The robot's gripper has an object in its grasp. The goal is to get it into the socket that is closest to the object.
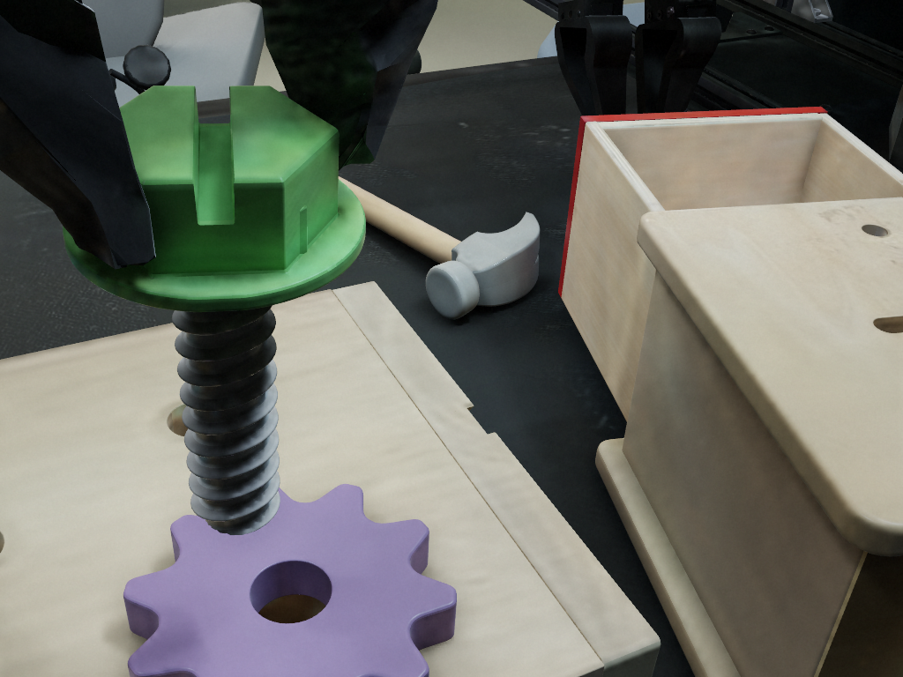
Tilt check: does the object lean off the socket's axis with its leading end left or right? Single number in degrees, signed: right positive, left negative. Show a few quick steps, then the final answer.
Leading end at x=241, y=507
50 mm back along its center line: x=223, y=202
If it were straight, that would be at x=211, y=195
The difference has a component of 12.0 px right
At about 8.84 px/mm, that's 12.0 / 8.84 = 1.4 mm
Its upper end leans asin(1.4 / 50) = 2° that way, so its leading end points left
Answer: -2
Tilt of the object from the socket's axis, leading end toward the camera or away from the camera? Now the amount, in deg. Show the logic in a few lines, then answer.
Leading end at x=241, y=507
50 mm back along its center line: x=223, y=202
If it were straight, that would be at x=211, y=195
The difference has a component of 7.6 px toward the camera
At about 3.96 px/mm, that's 7.6 / 3.96 = 1.9 mm
Its upper end leans asin(1.9 / 50) = 2° that way, so its leading end points away from the camera
Answer: Away, 2 deg
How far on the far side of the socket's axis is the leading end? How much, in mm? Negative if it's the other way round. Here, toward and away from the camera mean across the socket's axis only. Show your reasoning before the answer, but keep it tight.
Leading end at x=241, y=507, socket at x=291, y=590
Gap along the axis ≈ 24.3 mm
Pushed straight in, it lands at x=252, y=618
Its miss has a component of 22.9 px toward the camera
Scale that way ≈ 4.85 px/mm
Offset = 22.9 / 4.85 = 4.7 mm
Answer: -4.7
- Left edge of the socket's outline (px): x=249, y=595
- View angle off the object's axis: 44 deg
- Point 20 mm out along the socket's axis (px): x=285, y=501
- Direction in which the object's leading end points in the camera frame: [-0.08, 0.80, 0.60]
